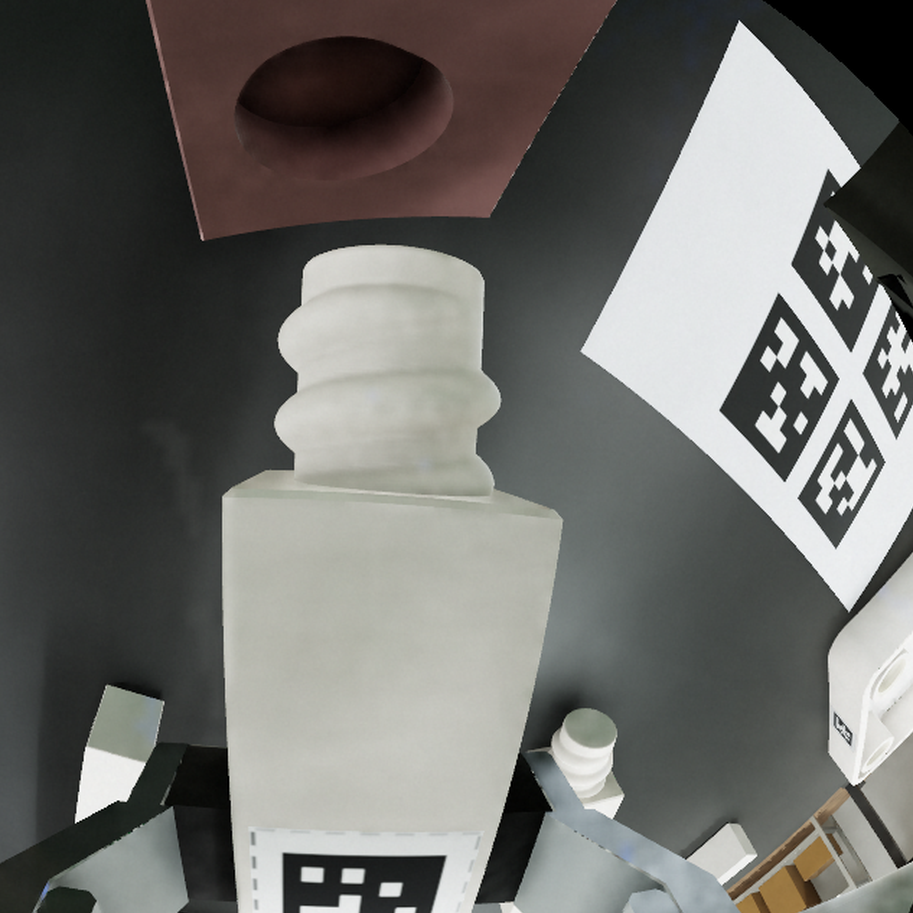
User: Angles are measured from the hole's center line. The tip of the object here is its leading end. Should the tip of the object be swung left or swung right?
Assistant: It should be swung left.
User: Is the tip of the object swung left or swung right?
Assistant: It's swung right.
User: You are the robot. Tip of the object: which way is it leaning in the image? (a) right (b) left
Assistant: a
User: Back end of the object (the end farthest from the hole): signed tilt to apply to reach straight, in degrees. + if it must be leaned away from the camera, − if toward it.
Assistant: -12°
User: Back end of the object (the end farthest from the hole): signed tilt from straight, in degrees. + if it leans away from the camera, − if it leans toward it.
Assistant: 12°
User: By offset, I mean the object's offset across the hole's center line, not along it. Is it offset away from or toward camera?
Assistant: Away
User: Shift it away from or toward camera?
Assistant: Toward
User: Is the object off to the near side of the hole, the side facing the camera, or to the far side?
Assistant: far
